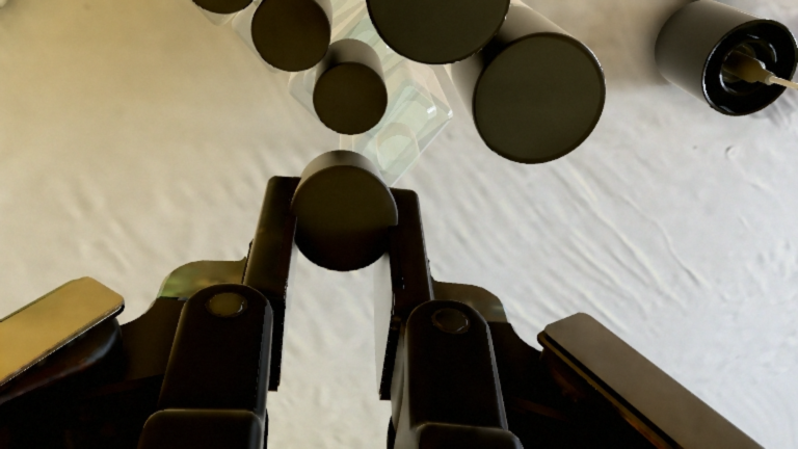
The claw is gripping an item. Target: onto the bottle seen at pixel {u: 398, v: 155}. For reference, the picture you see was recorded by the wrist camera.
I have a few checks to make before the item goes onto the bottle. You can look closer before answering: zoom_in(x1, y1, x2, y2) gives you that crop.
zoom_in(140, 10, 520, 390)
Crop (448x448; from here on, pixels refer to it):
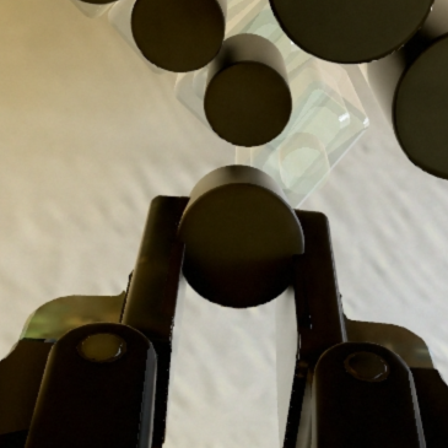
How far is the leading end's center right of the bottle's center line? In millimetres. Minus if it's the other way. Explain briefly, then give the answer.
Leading end at (237, 217), bottle at (305, 171)
Gap along the axis ≈ 49.3 mm
Pushed straight on, it lands at (238, 128)
Its miss has a component of 62.1 px left
Scale that way ≈ 4.09 px/mm
Offset = 62.1 / 4.09 = 15.2 mm
Final answer: -15.2
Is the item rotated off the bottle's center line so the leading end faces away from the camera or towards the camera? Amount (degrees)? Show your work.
If it were straight, the item would be seen about 25° from end-on
It's seen about 10° from end-on
Its tail end leans 25 - 10 = 15° towards the camera, so its leading end points away from the camera
Final answer: away, 15°
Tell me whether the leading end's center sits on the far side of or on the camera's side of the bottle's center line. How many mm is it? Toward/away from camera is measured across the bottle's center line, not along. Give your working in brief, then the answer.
Leading end at (237, 217), bottle at (305, 171)
Gap along the axis ≈ 49.3 mm
Pushed straight on, it lands at (238, 128)
Its miss has a component of 48.8 px towards the camera
Scale that way ≈ 3.87 px/mm
Offset = 48.8 / 3.87 = 12.6 mm
Final answer: camera's side, 12.6 mm
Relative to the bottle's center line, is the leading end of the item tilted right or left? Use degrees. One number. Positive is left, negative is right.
+3
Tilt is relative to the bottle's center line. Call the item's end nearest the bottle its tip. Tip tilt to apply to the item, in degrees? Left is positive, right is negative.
-3°
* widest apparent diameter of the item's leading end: 105 px
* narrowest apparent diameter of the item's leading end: 103 px
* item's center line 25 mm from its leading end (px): (240, 244)
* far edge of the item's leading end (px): (244, 267)
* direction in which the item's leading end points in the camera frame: [-0.10, -0.21, 0.97]
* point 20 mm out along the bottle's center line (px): (311, 204)
